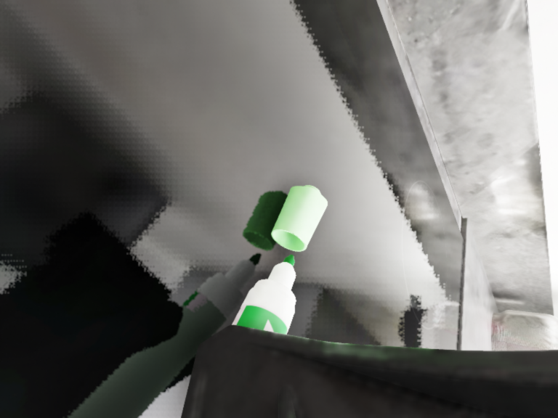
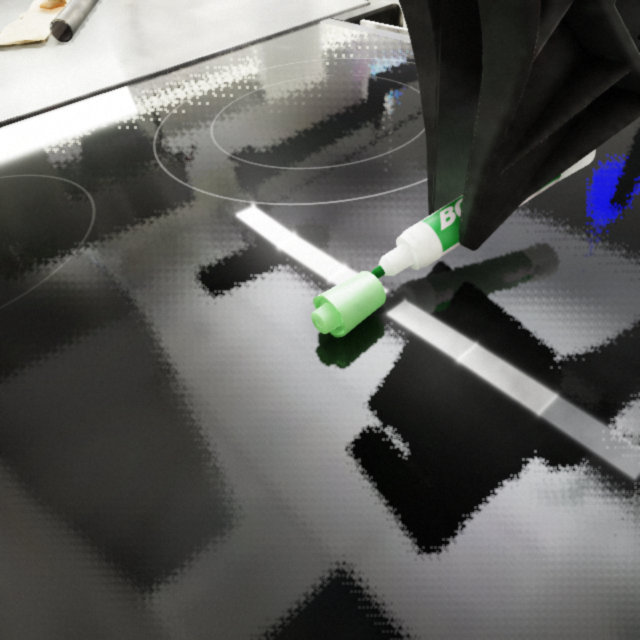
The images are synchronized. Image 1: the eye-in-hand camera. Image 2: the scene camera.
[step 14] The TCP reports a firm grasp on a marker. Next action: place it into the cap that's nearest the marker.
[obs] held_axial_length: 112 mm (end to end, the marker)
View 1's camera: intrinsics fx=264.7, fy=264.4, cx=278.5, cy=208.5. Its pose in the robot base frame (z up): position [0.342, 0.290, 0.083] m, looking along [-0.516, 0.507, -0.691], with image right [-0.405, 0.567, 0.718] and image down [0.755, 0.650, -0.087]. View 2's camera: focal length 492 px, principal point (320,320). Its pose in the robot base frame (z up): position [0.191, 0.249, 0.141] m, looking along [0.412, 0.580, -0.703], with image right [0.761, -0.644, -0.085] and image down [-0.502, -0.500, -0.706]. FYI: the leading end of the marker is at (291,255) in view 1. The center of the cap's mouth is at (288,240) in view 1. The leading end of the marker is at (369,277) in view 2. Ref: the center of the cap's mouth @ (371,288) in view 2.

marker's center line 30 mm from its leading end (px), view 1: (263,320)

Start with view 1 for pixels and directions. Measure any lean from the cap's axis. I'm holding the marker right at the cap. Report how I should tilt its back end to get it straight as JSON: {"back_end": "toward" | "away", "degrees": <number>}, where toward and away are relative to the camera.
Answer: {"back_end": "away", "degrees": 16}
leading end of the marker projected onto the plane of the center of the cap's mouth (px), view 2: (363,282)
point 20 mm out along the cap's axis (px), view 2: (406,265)
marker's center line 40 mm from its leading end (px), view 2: (447,228)

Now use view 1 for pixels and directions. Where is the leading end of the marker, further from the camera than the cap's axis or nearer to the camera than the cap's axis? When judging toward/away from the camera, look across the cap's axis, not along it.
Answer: further

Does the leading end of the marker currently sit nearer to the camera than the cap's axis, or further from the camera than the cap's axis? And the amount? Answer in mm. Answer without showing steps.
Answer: further, 3 mm
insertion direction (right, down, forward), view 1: [0.40, -0.76, 0.52]
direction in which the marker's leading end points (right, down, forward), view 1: [0.35, -0.59, 0.73]

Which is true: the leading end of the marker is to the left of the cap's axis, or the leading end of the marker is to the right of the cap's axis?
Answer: right

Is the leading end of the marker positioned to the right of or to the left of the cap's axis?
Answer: right
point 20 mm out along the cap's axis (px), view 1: (267,284)
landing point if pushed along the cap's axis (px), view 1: (295,247)
